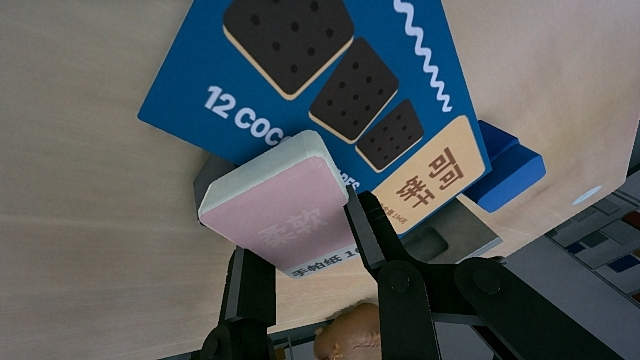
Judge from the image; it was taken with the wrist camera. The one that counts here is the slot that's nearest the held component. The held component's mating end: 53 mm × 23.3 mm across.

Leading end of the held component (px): [331, 251]
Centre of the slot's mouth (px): [416, 251]
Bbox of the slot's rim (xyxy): [387, 224, 451, 279]
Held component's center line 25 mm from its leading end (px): [313, 229]
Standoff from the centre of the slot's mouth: 110.9 mm
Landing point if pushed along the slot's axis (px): [408, 263]
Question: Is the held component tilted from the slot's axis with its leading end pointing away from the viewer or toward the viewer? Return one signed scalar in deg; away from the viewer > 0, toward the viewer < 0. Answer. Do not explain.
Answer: 13
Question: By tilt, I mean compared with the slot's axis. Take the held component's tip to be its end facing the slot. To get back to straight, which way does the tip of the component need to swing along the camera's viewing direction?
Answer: Toward the camera
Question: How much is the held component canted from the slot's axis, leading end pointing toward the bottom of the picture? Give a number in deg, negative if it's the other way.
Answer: 23
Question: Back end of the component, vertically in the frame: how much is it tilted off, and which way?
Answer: 23°, up
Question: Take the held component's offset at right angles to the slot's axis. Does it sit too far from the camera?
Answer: Yes.
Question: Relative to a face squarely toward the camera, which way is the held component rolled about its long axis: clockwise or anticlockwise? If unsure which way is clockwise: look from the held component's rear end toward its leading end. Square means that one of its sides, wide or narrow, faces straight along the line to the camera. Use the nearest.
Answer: Clockwise
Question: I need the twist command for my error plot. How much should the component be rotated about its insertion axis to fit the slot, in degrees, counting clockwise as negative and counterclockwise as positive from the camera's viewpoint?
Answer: 5°
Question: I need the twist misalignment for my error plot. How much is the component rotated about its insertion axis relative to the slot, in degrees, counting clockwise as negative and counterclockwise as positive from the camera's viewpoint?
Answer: -5°
